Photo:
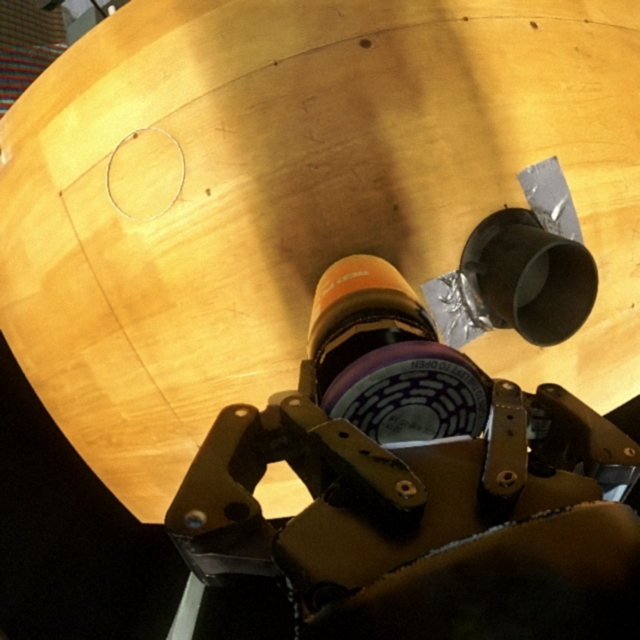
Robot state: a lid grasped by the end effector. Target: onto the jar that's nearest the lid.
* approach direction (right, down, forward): [0.04, -0.38, 0.92]
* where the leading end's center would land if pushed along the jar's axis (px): (397, 390)
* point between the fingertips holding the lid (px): (381, 367)
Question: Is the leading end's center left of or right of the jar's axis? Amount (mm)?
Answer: right, 6.0 mm
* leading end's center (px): (404, 417)
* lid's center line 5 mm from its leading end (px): (407, 425)
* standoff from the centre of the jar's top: 18.6 mm
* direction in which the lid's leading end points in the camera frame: [-0.01, -0.37, 0.93]
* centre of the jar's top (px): (382, 390)
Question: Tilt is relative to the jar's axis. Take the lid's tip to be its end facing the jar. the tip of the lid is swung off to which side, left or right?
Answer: left
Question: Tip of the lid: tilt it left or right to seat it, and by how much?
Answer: Right by 3°
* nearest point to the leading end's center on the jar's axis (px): (388, 417)
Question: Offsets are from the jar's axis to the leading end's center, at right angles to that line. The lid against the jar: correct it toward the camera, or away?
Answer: toward the camera
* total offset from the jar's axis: 6.4 mm
